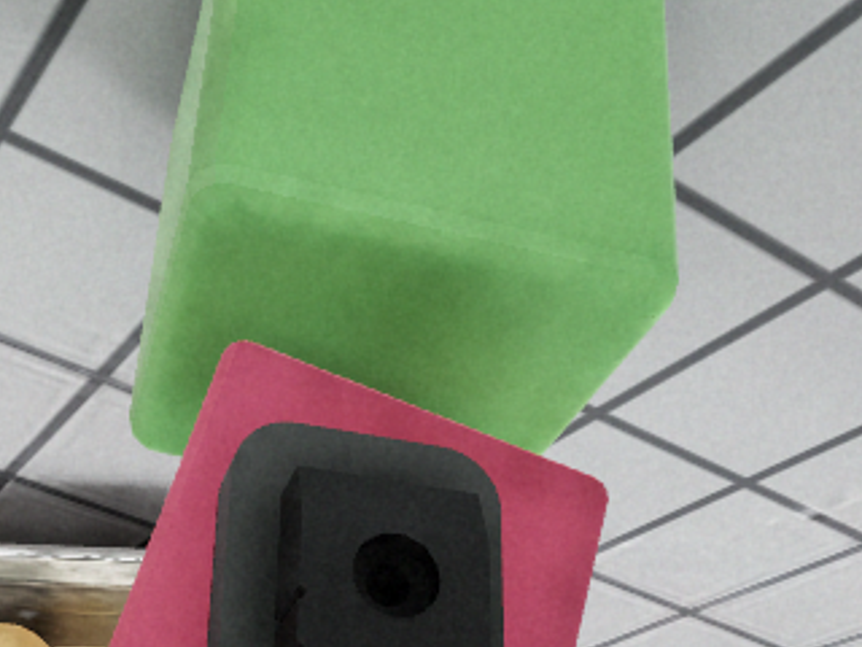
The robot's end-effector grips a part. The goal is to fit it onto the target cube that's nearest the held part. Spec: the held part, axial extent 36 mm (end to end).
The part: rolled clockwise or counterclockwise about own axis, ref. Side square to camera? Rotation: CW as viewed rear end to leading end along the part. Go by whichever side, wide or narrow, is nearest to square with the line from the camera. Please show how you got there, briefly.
Across its leading end, its midline runs from (198, 424) to (536, 556)
Square to the camera, that would run from (195, 438) to (545, 545)
So it's rolled about 9° clockwise
Final answer: clockwise
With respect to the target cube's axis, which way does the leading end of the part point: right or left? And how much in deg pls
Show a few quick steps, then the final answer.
Leading end at (368, 491)
10 mm back along its center line: (341, 578)
If it were straight, that would be at (362, 583)
The difference has a component of 21.6 px left
At about 10.55 px/mm, that's 21.6 / 10.55 = 2.0 mm
Its rear end leans asin(2.0 / 10) = 12° that way, so its leading end points right
Final answer: 12 degrees right
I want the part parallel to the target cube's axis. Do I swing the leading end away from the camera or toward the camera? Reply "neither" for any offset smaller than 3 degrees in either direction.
neither
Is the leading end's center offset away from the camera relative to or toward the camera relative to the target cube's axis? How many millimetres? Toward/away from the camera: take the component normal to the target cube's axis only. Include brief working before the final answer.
Leading end at (368, 491), target cube at (370, 388)
Gap along the axis ≈ 16.8 mm
Pushed straight on, it lands at (377, 349)
Its miss has a component of 39.6 px toward the camera
Scale that way ≈ 5.4 px/mm
Offset = 39.6 / 5.4 = 7.3 mm
Final answer: 7.3 mm toward
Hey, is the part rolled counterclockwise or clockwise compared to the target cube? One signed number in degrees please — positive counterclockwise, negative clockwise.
0
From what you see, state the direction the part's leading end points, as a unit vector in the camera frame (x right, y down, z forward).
[0.30, -0.86, 0.41]
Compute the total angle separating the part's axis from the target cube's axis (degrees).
12
